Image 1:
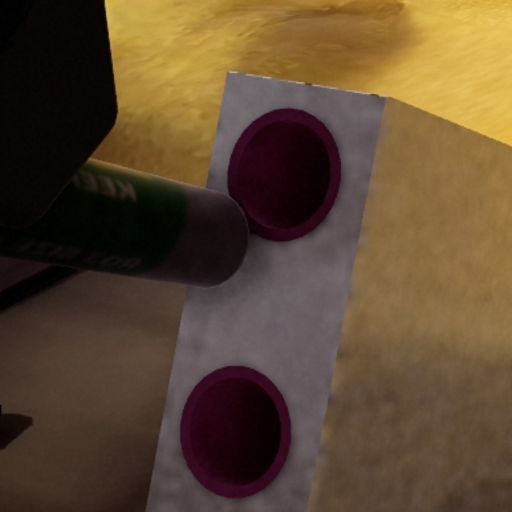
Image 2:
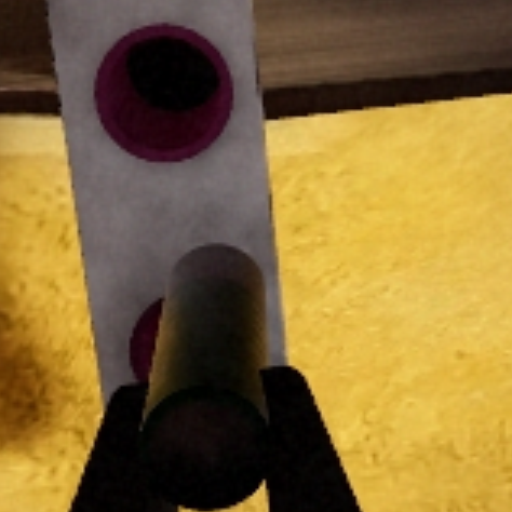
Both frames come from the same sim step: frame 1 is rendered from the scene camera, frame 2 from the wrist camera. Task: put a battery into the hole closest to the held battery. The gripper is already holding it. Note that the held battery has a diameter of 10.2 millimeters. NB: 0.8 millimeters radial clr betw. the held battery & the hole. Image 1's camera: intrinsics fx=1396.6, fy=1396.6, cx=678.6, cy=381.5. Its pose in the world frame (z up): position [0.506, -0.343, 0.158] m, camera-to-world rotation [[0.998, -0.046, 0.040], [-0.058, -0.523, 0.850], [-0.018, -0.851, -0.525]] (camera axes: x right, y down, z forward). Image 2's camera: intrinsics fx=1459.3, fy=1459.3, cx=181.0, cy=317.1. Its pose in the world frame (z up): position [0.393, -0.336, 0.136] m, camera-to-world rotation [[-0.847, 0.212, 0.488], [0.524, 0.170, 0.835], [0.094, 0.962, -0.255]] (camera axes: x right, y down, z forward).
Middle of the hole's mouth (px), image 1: [283, 174]
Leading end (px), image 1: [211, 240]
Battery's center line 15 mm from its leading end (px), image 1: [110, 219]
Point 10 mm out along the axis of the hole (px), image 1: [224, 158]
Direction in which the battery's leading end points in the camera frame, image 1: [0.33, 0.04, 0.94]
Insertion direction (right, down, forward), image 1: [0.33, 0.02, 0.94]
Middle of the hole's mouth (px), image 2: [195, 352]
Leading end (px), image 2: [216, 289]
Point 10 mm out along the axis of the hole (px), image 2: [191, 383]
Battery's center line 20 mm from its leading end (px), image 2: [212, 352]
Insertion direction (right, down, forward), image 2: [0.04, -0.29, 0.96]
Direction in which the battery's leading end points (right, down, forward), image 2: [0.04, -0.31, 0.95]
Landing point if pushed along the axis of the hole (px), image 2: [217, 275]
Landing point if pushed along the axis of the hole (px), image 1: [243, 246]

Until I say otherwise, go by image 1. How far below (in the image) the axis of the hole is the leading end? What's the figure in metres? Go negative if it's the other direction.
0.0085

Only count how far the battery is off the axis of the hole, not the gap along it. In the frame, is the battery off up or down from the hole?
down

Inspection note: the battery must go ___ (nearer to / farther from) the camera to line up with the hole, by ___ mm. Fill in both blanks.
Nearer to, 3.2 mm

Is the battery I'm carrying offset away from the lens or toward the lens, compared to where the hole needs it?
It's offset away from the lens.

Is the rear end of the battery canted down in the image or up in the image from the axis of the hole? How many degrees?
1° up
